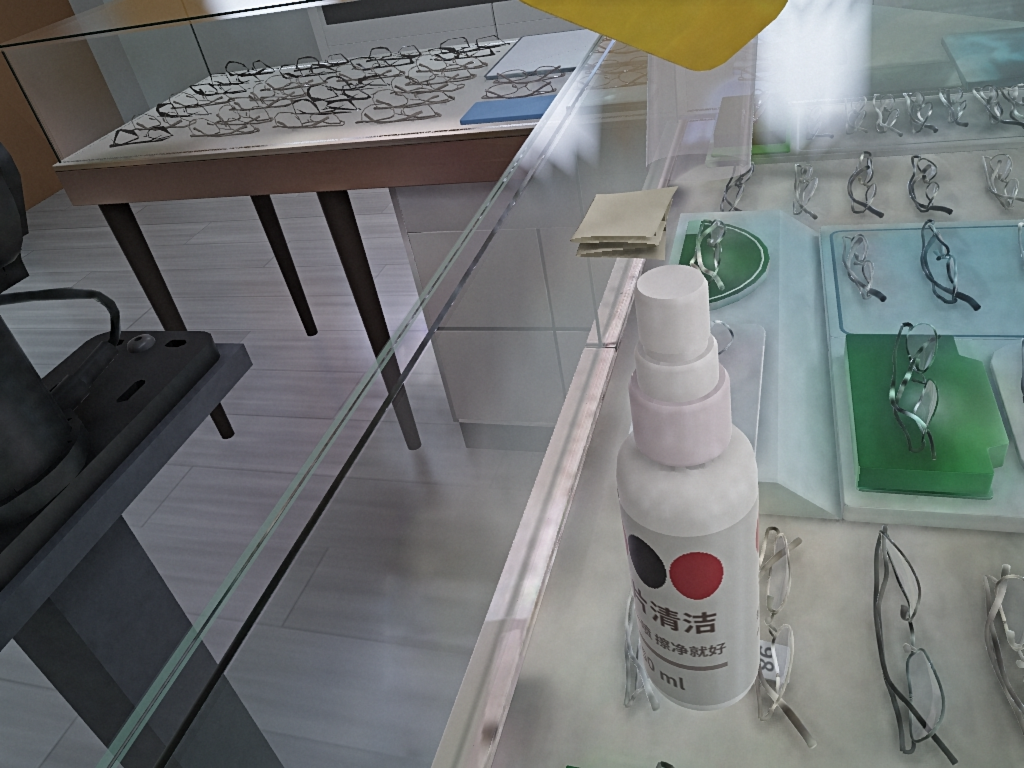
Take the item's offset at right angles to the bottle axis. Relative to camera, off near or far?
Far
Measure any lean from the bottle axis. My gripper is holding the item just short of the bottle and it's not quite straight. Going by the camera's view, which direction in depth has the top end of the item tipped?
Away from the camera
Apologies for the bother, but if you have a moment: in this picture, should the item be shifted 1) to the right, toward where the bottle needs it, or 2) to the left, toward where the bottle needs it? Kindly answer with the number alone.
2
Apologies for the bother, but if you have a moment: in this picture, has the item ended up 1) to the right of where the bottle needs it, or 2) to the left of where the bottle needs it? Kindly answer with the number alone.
1
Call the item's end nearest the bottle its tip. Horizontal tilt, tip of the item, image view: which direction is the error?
Left
